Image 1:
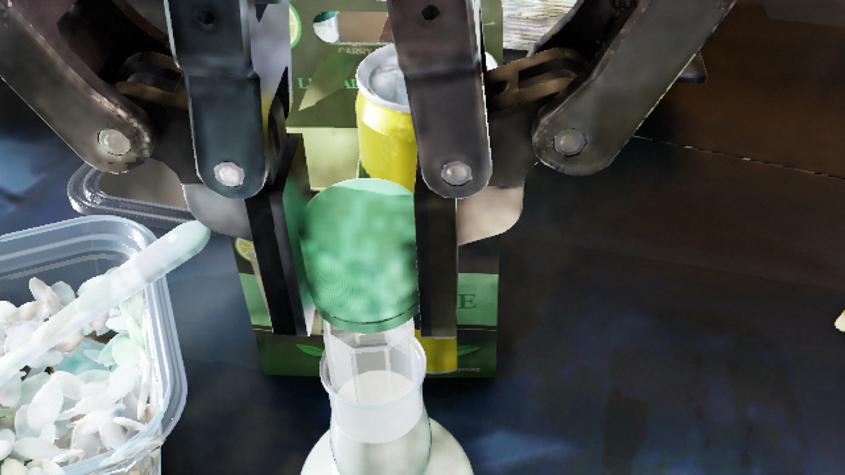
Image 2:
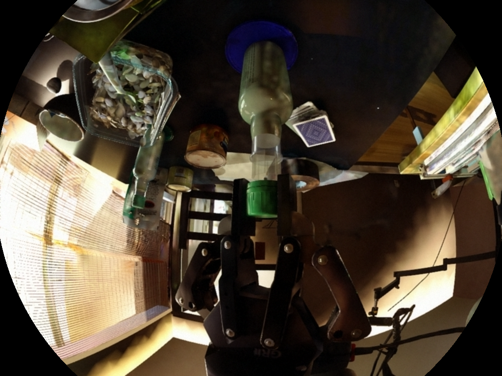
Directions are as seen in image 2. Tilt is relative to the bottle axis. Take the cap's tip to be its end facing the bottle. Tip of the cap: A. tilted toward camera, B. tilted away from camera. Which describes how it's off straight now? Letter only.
A

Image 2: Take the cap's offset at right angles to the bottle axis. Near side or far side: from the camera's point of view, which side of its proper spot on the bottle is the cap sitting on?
Near side

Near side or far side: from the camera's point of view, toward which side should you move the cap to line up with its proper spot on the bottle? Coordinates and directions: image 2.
Far side
